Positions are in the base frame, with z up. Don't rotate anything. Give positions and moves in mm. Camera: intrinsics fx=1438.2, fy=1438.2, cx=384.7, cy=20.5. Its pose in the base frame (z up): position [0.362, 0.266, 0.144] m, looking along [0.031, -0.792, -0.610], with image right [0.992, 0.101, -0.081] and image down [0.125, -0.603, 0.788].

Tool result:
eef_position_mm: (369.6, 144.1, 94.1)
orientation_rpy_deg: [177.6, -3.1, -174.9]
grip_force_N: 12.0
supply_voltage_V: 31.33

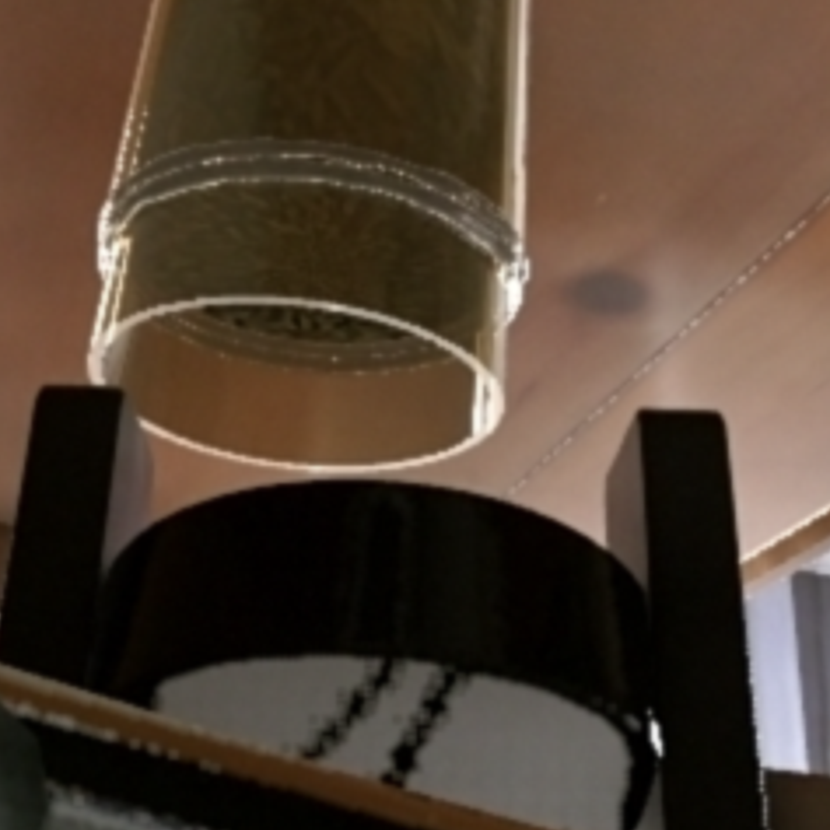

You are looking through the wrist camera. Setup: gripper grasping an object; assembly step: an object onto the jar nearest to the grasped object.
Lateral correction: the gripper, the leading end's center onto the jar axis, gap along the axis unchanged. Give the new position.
(360.7, 137.1, 94.1)

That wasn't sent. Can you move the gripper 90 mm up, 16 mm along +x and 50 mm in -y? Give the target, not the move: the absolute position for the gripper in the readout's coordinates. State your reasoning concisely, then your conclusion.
Now at (369.6, 144.1, 94.1)
Move by (16.0, -50.0, 90.0)
x: 369.6 + 16.0 = 385.6
y: 144.1 - 50.0 = 94.1
z: 94.1 + 90.0 = 184.1
=> (385.6, 94.1, 184.1)
